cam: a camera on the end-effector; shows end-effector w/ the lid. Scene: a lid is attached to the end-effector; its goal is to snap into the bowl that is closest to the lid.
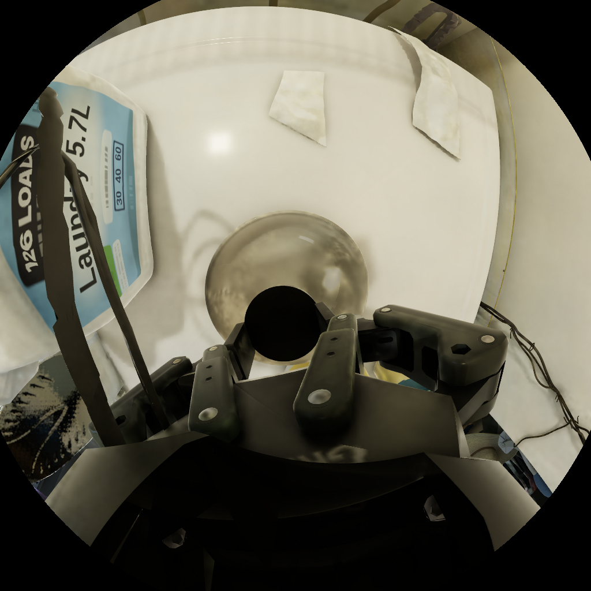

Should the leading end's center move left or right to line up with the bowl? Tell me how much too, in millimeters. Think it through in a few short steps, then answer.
Leading end at [283, 320], bowl at [290, 298]
Gap along the axis ≈ 33.9 mm
Pushed straight in, it lands at [280, 300]
Its miss has a component of 10.4 px left
Scale that way ≈ 1.22 px/mm
Offset = 10.4 / 1.22 = 8.5 mm
So: right, 8.5 mm
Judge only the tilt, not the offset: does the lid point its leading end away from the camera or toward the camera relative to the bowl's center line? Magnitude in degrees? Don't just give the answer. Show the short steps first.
Leading end at [283, 320]
10 mm back along its center line: [283, 323]
If it were straight, that would be at [285, 327]
The difference has a component of 3.9 px toward the camera
At about 1.35 px/mm, that's 3.9 / 1.35 = 2.9 mm
Its tail end leans asin(2.9 / 10) = 17° that way, so its leading end points away from the camera
So: away, 17 degrees
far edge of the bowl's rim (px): [305, 360]
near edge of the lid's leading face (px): [275, 285]
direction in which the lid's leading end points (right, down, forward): [-0.01, -0.11, 0.99]
